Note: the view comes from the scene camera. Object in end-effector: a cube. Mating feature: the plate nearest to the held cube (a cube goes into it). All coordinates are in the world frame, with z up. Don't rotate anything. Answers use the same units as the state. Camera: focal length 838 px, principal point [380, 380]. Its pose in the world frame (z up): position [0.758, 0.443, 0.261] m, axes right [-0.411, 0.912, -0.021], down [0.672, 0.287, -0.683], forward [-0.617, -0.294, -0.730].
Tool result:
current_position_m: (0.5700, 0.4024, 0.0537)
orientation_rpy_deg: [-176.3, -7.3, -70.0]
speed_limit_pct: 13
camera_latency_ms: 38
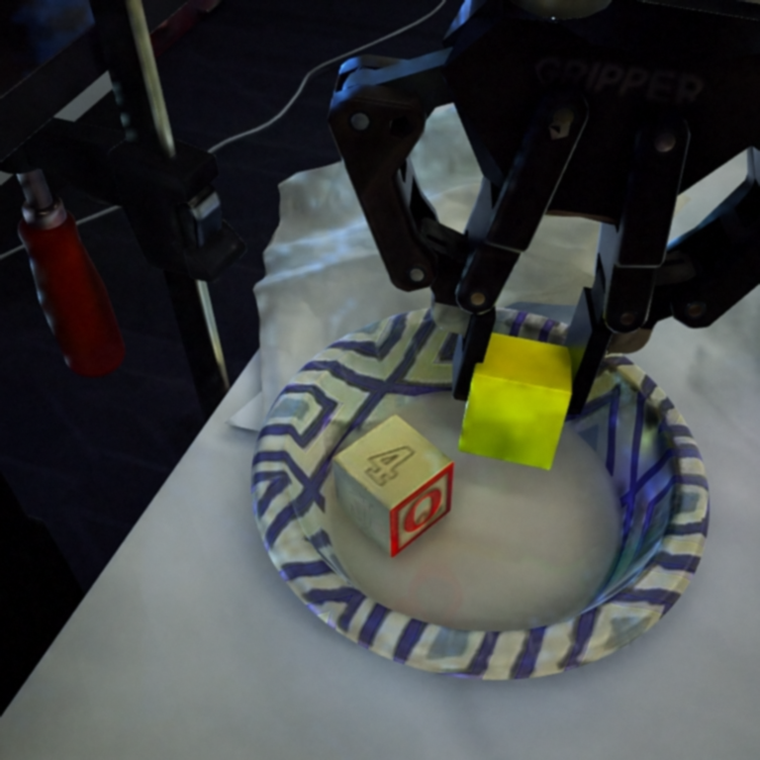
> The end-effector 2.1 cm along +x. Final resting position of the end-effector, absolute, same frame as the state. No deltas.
(0.5910, 0.4024, 0.0537)
